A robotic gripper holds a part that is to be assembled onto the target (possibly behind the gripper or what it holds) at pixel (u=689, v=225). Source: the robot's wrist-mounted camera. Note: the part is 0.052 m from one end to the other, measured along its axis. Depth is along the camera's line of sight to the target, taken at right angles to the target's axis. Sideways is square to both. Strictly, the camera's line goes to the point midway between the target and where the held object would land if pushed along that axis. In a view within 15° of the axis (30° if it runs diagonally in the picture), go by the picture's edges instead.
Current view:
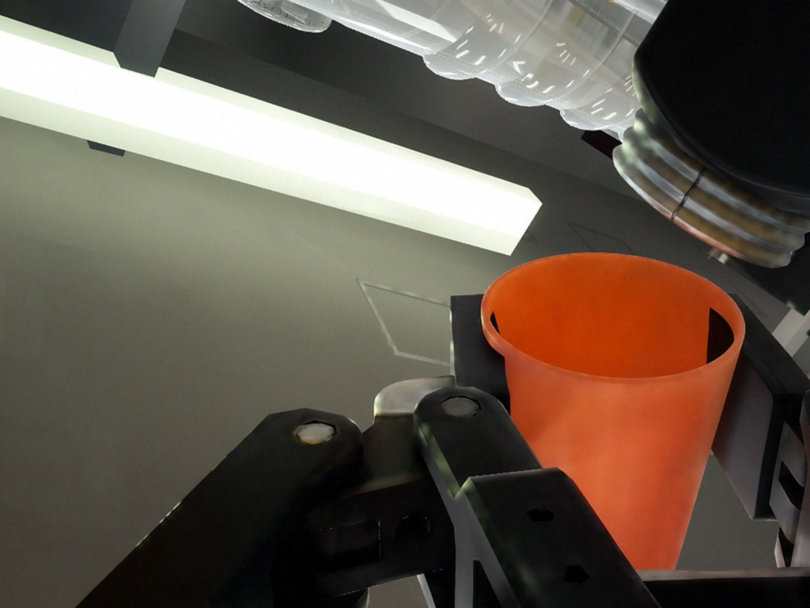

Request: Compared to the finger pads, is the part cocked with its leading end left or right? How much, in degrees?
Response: Left, 0.6°
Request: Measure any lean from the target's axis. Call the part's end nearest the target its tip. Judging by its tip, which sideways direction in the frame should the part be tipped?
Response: Right
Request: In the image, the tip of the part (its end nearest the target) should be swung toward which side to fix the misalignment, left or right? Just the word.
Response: right
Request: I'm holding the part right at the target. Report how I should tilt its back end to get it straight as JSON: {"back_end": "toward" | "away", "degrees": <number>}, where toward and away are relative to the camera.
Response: {"back_end": "toward", "degrees": 14.2}
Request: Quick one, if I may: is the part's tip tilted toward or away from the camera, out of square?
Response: Toward
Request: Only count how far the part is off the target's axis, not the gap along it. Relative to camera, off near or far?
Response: Near
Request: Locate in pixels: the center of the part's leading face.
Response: (610, 306)
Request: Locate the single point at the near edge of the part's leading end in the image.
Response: (580, 373)
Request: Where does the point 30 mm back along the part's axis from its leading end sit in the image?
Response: (597, 460)
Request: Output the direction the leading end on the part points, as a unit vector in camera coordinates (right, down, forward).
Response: [-0.03, -0.88, -0.48]
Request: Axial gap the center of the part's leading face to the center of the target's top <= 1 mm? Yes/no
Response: No
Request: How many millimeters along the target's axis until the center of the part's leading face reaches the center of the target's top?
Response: 16 mm
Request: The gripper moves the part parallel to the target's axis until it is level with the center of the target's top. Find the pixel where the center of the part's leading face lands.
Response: (670, 219)
